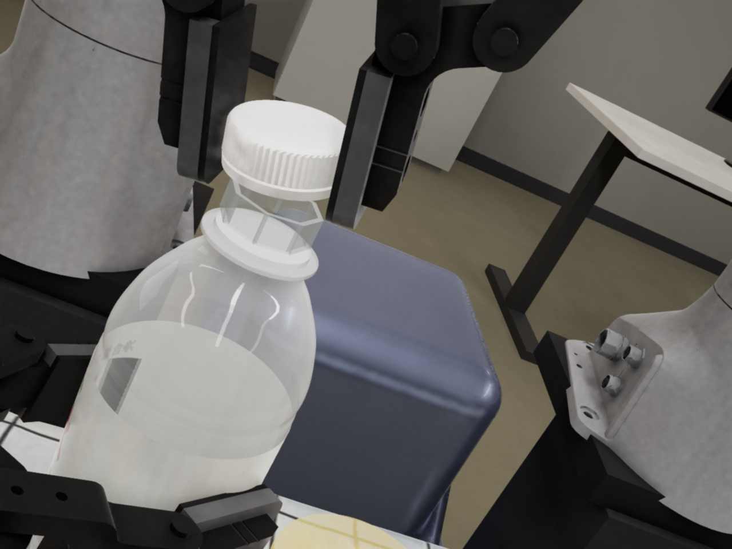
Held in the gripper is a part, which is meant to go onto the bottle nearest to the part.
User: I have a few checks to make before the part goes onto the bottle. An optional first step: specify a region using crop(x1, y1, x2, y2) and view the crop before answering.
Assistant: crop(210, 70, 410, 270)
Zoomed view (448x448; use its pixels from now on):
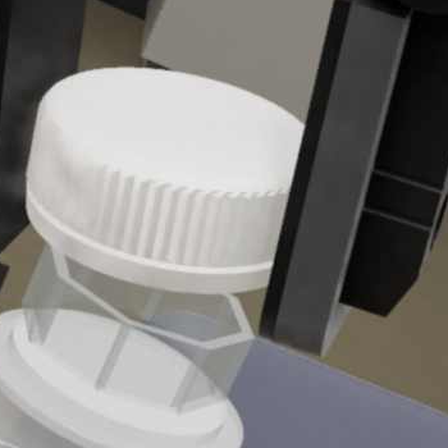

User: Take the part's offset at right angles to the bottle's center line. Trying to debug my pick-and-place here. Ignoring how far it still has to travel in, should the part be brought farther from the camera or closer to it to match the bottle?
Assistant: Farther

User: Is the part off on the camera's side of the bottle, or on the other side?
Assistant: the camera's side

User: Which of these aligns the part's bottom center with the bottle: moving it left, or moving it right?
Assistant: Right

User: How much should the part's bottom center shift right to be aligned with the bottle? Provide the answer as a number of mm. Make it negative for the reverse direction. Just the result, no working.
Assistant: 1.3

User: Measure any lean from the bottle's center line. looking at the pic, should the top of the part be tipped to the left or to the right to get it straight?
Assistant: right

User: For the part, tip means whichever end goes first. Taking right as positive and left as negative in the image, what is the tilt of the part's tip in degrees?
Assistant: 12°

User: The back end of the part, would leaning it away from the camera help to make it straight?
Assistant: Yes

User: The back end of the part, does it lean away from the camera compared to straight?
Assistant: No

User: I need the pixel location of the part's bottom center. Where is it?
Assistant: [164, 227]

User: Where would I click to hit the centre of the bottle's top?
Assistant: [151, 287]

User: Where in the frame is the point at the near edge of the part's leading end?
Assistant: [141, 287]

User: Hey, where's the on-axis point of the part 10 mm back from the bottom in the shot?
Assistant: [181, 139]

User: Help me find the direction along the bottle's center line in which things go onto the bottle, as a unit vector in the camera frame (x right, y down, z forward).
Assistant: [-0.43, 0.81, 0.40]

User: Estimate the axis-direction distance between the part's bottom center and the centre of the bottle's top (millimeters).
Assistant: 7.8 mm

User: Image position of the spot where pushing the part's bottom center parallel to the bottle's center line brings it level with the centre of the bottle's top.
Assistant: [136, 290]
